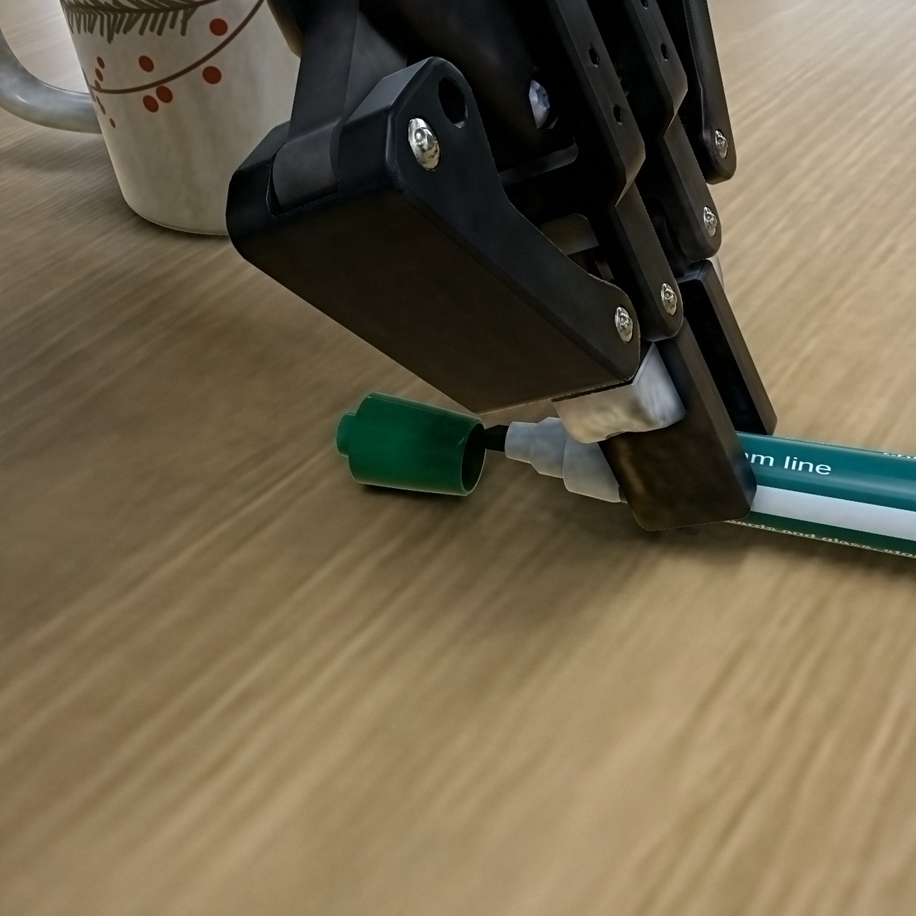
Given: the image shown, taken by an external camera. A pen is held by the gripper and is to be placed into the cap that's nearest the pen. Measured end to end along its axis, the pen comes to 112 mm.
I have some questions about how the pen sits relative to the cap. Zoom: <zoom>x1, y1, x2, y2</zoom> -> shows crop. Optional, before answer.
<zoom>400, 320, 620, 540</zoom>
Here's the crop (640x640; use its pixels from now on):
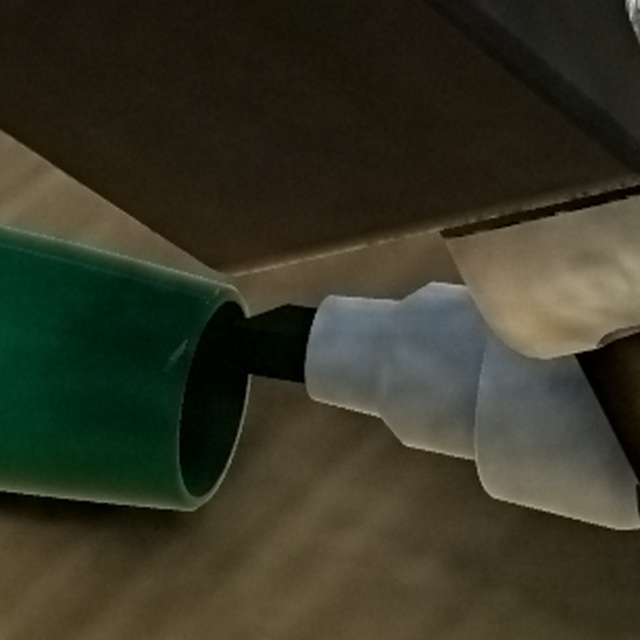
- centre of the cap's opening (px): (214, 399)
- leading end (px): (235, 339)
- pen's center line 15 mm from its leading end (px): (444, 374)
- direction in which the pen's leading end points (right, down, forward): [-0.93, -0.16, 0.33]
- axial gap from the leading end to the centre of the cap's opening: 0.2 mm
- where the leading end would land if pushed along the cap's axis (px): (232, 339)
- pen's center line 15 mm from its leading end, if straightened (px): (445, 377)
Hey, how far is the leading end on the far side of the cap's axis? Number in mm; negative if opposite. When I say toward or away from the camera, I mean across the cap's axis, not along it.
1.6
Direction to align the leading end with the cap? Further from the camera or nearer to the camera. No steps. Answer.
nearer
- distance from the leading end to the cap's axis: 4.5 mm
